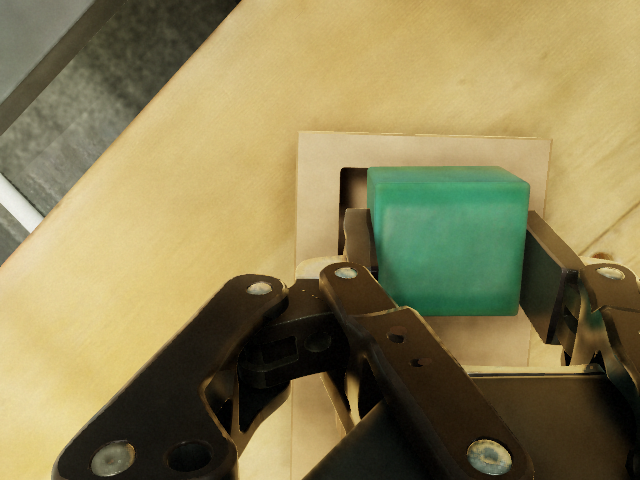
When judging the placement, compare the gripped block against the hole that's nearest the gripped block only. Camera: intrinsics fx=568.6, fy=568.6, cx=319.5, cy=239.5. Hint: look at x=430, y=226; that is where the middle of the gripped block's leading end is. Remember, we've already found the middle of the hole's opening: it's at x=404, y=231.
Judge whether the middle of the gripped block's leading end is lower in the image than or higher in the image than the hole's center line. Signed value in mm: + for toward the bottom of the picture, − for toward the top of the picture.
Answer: -2.7
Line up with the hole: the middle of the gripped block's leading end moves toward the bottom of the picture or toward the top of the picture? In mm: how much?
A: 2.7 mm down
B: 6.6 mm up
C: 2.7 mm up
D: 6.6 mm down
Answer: A
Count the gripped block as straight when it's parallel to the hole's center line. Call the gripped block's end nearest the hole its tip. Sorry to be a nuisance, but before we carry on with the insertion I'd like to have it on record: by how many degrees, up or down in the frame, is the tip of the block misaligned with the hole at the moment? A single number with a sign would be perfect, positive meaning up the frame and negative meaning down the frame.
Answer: +5°
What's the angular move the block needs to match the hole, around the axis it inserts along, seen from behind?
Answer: 2 degrees clockwise
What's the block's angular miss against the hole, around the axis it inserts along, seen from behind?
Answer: 2 degrees counterclockwise
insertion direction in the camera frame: [0.05, -0.20, 0.98]
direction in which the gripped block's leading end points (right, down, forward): [-0.01, -0.28, 0.96]
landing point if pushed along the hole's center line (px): x=428, y=223
